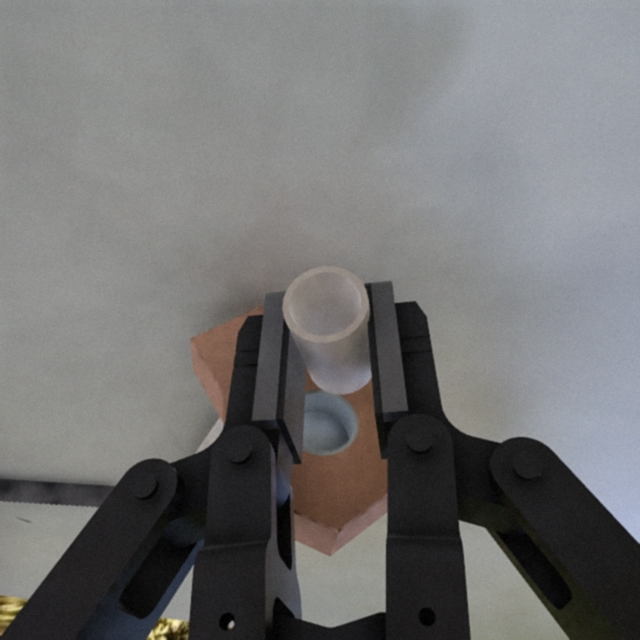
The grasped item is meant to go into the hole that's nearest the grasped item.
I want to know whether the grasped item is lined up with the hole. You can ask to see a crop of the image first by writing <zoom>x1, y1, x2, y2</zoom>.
<zoom>230, 240, 500, 510</zoom>
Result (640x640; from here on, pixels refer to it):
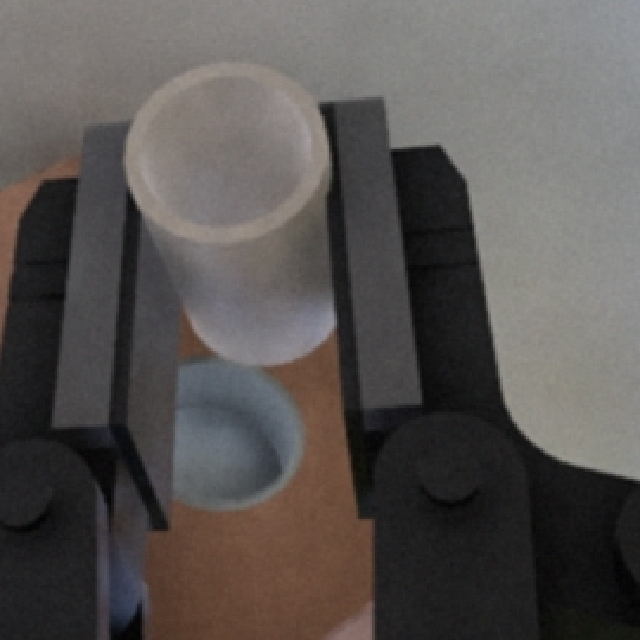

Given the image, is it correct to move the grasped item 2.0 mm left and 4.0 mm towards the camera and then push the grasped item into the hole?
Not yet. Swing the grasped item's tail end 11 degrees right and 18 degrees away from the camera, pivoting on its leading end. Then make that move, and guide it straight in.

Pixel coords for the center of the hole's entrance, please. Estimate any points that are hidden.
[216, 429]

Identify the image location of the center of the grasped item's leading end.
[264, 287]

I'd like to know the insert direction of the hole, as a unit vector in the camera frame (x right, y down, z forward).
[-0.11, 0.66, 0.74]

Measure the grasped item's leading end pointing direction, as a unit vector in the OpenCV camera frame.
[0.14, 0.45, 0.88]

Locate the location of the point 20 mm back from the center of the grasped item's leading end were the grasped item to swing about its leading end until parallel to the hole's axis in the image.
[291, 171]

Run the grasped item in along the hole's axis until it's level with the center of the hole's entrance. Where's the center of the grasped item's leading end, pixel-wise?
[237, 407]

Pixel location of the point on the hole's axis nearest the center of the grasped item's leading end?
[241, 310]
